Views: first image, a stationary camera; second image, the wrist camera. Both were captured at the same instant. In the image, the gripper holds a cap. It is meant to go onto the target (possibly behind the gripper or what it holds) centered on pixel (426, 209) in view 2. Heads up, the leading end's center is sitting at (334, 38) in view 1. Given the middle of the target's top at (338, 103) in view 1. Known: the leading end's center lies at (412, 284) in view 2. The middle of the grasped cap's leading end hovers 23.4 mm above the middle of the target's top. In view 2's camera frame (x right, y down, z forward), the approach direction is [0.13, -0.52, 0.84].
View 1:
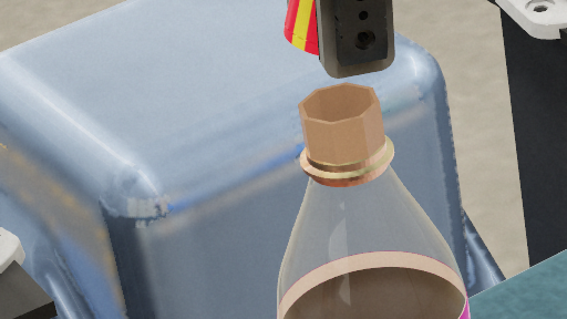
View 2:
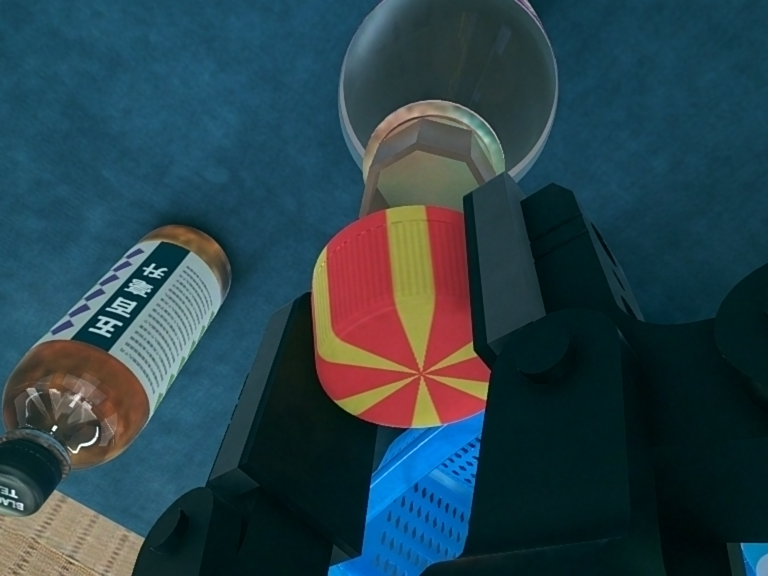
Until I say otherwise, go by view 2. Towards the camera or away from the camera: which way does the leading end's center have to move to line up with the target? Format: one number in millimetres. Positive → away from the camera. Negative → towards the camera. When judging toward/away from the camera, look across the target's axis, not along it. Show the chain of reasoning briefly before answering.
View 2: leading end at (412, 284), target at (426, 209)
View 1: leading end at (334, 38), target at (338, 103)
Let g be the gap along the axis, d the offset away from view 2's camera, and s the offset to the right in view 2
s ≈ -0.1 mm
In view 2 it looks 12.0 mm out along the axis: 0.42 g + 0.91 d = 12.0
In view 1 it looks 19.8 mm out along the axis: 0.87 g - 0.26 d + 0.41 s = 19.8
Solving: g = 23.5 mm, d = 2.3 mm
Final answer: -2.3
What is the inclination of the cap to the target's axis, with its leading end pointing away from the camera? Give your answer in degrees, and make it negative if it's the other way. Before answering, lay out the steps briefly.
Leading end at (412, 284)
10 mm back along its center line: (417, 331)
If it were straight, that would be at (406, 319)
The difference has a component of 10.8 px away from the camera
At about 5.56 px/mm, that's 10.8 / 5.56 = 1.9 mm
Its back end leans asin(1.9 / 10) = 11° that way, so its leading end points towards the camera
Final answer: -11
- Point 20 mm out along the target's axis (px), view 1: (329, 47)
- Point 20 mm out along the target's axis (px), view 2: (417, 261)
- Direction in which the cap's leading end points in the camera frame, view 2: [-0.04, -0.70, 0.72]
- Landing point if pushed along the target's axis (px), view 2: (423, 220)
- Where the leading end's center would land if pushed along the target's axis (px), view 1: (345, 104)
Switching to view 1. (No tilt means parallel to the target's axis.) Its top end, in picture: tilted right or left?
right
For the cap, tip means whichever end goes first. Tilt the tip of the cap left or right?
Right
